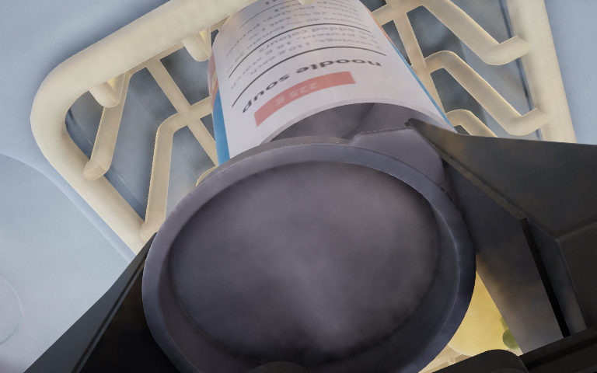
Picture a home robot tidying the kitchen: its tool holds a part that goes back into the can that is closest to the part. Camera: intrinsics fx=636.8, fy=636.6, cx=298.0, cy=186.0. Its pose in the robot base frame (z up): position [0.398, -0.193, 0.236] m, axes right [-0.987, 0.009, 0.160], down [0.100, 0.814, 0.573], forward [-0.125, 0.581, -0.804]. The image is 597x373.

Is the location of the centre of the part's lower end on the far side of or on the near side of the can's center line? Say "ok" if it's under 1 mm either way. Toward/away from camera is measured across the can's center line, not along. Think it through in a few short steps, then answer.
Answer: Leading end at (306, 261), can at (353, 211)
Gap along the axis ≈ 18.9 mm
Pushed straight in, it lands at (292, 208)
Its miss has a component of 21.4 px to the near side
Scale that way ≈ 3.22 px/mm
Offset = 21.4 / 3.22 = 6.6 mm
So: Near side
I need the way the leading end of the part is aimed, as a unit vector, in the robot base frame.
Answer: [-0.06, 0.11, -0.99]
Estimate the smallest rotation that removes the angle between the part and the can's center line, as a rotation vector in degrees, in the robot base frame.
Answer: [-6, -3, 0]
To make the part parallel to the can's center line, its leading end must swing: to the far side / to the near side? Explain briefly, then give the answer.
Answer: If it were straight, the part would be seen about 43° from end-on
It's seen about 36° from end-on
Its tail end leans 43 - 36 = 7° to the near side, so its leading end points to the far side
So: Near side
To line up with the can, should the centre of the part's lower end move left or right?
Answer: Right
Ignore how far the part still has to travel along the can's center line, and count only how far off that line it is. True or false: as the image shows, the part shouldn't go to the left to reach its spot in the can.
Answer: True
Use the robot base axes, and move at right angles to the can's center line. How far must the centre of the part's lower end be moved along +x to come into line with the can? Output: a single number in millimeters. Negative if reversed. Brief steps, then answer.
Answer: Move right ≈ 13.6 mm, along [-0.97, -0.25, 0.00]
Move to the far side ≈ 6.6 mm, along [-0.25, 0.97, 0.00]
x: 13.6 × -0.97 + 6.6 × -0.25 = -14.8 mm
So: -14.8
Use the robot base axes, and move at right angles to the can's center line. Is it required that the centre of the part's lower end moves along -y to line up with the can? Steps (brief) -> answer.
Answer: Move right ≈ 13.6 mm, along [-0.97, -0.25, 0.00]
Move to the far side ≈ 6.6 mm, along [-0.25, 0.97, 0.00]
y: 13.6 × -0.25 + 6.6 × 0.97 = 3.0 mm
So: No
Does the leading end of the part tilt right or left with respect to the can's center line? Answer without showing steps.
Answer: Right
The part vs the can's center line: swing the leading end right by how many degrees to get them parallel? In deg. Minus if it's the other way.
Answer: -2
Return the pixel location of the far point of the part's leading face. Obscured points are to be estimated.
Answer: (339, 357)
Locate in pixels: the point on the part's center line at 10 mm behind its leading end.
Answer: (311, 290)
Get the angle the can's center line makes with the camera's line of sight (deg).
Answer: 40°
